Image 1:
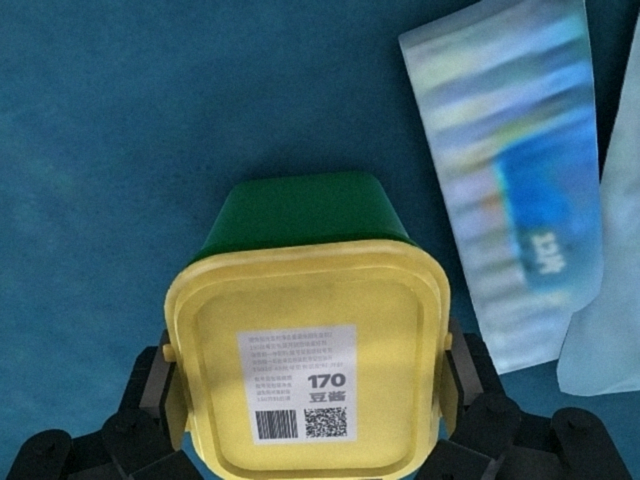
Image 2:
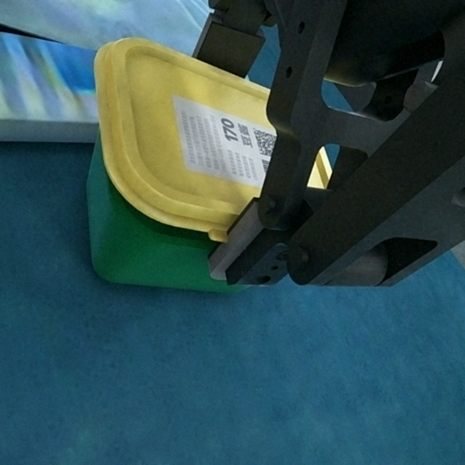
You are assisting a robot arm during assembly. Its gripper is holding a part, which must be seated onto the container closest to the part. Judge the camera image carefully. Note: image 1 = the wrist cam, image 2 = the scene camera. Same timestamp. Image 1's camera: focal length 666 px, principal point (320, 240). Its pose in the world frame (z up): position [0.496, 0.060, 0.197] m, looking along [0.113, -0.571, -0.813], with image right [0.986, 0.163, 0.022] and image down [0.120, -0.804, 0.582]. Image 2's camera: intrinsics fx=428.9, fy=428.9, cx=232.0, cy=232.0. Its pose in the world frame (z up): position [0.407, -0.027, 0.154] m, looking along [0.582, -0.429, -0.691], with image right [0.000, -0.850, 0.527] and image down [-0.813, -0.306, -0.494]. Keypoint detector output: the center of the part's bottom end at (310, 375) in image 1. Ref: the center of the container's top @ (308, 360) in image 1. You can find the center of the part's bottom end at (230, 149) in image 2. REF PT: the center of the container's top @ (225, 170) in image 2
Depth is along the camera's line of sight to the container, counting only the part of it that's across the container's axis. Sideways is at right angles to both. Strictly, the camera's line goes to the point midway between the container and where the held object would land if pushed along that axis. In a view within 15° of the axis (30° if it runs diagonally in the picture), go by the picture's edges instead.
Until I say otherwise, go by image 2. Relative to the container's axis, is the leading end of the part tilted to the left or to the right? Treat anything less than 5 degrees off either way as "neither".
neither
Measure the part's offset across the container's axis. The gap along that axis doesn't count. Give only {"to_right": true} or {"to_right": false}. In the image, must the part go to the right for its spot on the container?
{"to_right": true}
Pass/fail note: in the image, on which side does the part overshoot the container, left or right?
Left
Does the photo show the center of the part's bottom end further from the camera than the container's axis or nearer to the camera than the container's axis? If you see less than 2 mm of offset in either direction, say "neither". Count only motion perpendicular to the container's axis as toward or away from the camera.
nearer
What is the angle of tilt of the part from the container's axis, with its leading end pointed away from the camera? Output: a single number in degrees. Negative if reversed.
-0.7
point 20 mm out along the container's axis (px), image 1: (309, 411)
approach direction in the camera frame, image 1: [-0.02, -0.58, 0.81]
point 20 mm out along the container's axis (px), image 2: (255, 136)
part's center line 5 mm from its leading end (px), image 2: (238, 140)
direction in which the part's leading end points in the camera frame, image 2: [-0.54, 0.50, 0.68]
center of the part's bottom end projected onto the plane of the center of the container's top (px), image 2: (215, 166)
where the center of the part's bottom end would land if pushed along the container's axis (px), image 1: (309, 349)
